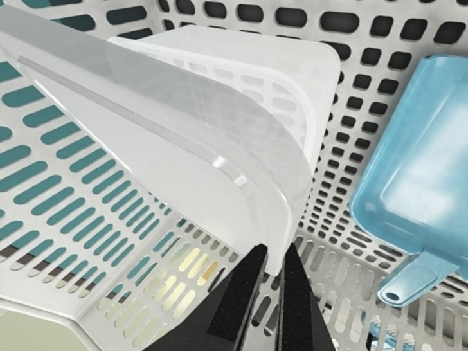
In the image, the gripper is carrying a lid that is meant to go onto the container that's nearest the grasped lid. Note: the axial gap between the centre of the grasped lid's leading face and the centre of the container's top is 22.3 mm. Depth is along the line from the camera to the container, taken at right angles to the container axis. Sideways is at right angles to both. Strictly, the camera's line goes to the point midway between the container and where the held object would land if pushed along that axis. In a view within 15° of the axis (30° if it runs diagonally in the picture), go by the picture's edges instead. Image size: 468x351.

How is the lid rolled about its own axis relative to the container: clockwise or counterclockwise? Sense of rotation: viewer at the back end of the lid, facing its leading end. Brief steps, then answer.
Across its leading end, its midline runs from (122, 146) to (290, 245)
Matched to the container, that would run from (127, 150) to (290, 242)
So it's rolled about 5° clockwise
Answer: Clockwise
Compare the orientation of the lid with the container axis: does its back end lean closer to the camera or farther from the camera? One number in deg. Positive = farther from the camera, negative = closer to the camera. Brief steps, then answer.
If it were straight, the lid would be seen about 69° from end-on
It's seen about 78° from end-on
Its back end leans 78 - 69 = 9° farther from the camera, so its leading end points closer to the camera
Answer: 9
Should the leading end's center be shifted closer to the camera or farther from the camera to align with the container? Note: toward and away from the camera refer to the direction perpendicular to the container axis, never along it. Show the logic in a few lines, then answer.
Leading end at (192, 187), container at (213, 181)
Gap along the axis ≈ 22.3 mm
Pushed straight on, it lands at (212, 167)
Its miss has a component of 9.0 px closer to the camera
Scale that way ≈ 0.57 px/mm
Offset = 9.0 / 0.57 = 15.8 mm
Answer: Farther
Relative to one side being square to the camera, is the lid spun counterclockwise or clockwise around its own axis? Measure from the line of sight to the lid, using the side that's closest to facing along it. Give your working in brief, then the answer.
Across its leading end, its midline runs from (122, 146) to (290, 245)
Square to the camera, that would run from (97, 114) to (272, 249)
So it's rolled about 31° counterclockwise
Answer: Counterclockwise
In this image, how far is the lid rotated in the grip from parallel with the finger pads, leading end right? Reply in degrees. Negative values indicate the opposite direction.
19
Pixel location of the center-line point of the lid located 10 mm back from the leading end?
(183, 199)
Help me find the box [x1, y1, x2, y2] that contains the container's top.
[91, 31, 328, 269]
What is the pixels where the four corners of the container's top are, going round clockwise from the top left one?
(91, 31), (328, 80), (285, 269), (183, 208)
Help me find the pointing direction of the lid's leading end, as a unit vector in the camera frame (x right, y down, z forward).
[0.54, -0.76, 0.35]
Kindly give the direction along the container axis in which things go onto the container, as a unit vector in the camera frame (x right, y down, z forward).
[0.54, -0.67, 0.51]
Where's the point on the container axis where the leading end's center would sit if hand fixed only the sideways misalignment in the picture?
(196, 200)
